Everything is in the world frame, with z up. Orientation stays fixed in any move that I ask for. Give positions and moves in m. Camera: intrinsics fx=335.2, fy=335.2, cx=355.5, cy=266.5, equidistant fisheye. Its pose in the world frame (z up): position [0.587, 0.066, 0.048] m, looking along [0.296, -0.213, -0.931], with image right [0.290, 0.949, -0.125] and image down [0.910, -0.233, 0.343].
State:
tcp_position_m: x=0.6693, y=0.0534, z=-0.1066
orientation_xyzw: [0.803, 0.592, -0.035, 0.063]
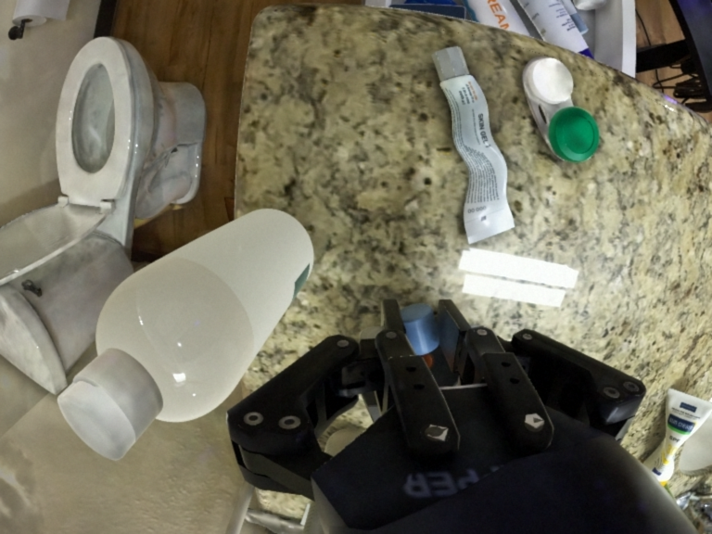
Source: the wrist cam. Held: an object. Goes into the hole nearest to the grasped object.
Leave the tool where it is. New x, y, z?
x=0.6693, y=0.0534, z=-0.1066

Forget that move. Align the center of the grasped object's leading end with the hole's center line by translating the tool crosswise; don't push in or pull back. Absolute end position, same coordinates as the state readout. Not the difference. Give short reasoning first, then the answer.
Now at x=0.6693, y=0.0534, z=-0.1066
Move by x=0.0000, y=-0.0068, z=0.0034
x: 0.6693 + 0.0000 = 0.6693
y: 0.0534 - 0.0068 = 0.0466
z: -0.1066 + 0.0034 = -0.1032
So: x=0.6693, y=0.0466, z=-0.1032
